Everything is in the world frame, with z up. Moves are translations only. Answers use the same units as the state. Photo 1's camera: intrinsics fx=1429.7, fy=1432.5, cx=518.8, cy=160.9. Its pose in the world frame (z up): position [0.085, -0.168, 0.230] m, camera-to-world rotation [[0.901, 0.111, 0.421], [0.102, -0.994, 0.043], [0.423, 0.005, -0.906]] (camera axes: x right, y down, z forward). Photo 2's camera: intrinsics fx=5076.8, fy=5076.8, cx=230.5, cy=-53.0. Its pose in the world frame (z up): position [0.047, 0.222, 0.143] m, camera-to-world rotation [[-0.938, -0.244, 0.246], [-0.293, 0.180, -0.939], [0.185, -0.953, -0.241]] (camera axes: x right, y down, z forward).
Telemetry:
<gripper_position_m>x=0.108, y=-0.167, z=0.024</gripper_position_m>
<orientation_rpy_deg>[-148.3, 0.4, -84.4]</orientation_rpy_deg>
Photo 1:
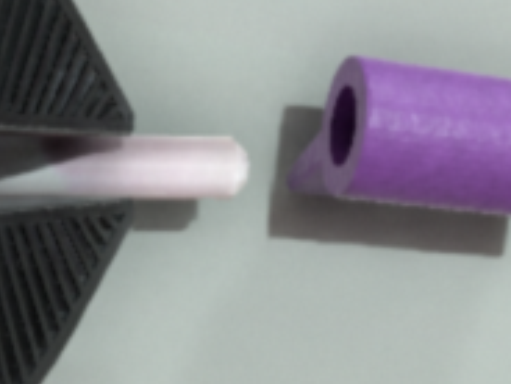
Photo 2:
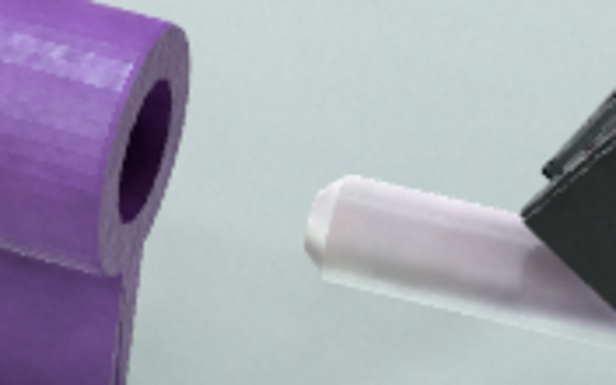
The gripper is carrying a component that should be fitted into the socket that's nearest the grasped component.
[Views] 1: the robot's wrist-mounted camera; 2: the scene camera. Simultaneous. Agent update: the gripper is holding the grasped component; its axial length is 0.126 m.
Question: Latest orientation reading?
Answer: [-148.3, 0.4, -84.4]

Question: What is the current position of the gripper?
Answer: x=0.108, y=-0.167, z=0.024
